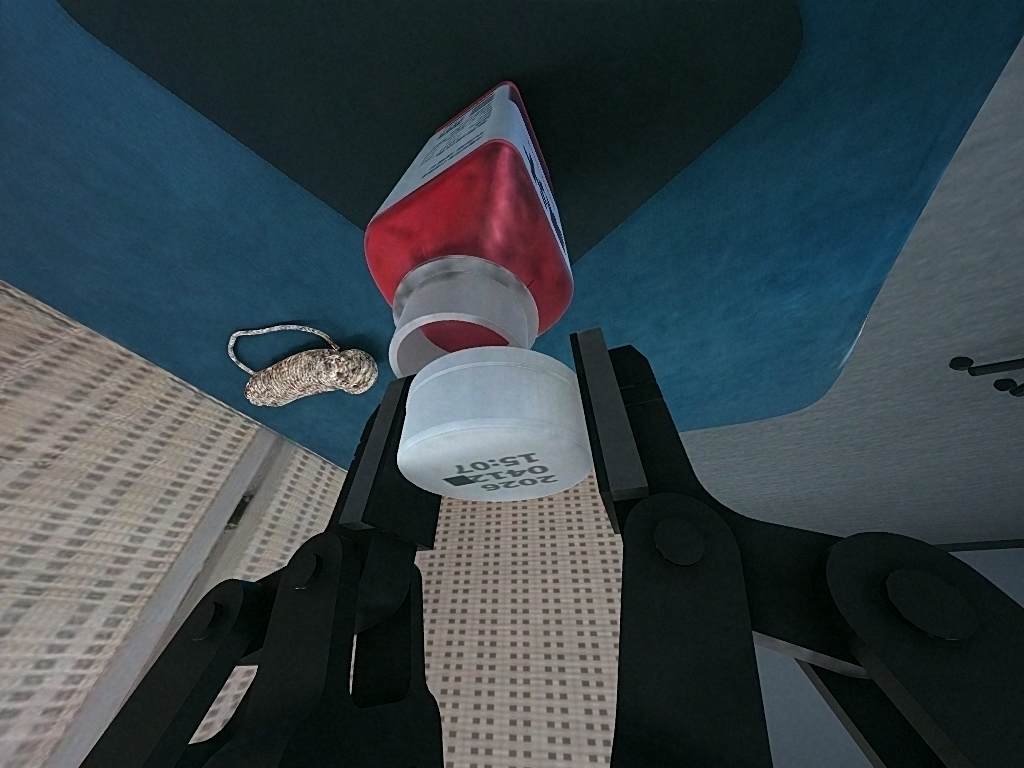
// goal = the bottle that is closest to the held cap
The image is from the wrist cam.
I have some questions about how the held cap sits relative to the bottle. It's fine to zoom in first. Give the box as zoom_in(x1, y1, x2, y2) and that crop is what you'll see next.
zoom_in(320, 230, 700, 610)
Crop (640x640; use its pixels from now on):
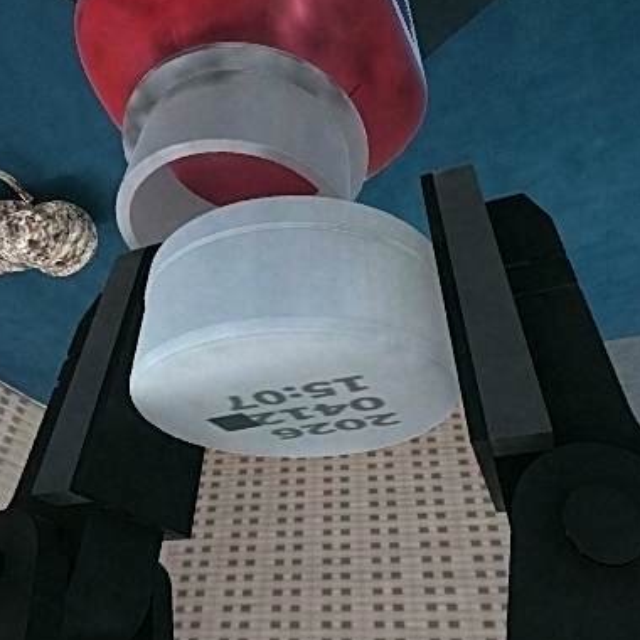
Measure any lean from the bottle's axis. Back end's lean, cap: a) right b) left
a
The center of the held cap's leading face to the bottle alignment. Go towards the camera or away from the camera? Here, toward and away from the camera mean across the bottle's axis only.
Towards
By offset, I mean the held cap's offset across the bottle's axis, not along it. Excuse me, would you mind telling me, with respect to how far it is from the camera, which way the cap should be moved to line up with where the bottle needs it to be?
Nearer the camera
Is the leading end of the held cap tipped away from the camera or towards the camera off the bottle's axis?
Towards
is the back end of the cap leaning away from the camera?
yes
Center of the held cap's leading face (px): (299, 294)
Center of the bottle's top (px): (236, 235)
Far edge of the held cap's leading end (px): (285, 358)
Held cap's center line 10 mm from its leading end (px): (298, 359)
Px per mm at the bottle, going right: 6.9
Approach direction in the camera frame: [0.01, -0.76, 0.65]
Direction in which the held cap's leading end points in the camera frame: [-0.02, -0.80, 0.60]
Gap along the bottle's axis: 8.3 mm
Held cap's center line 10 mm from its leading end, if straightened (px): (296, 357)
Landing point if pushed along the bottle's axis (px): (301, 249)
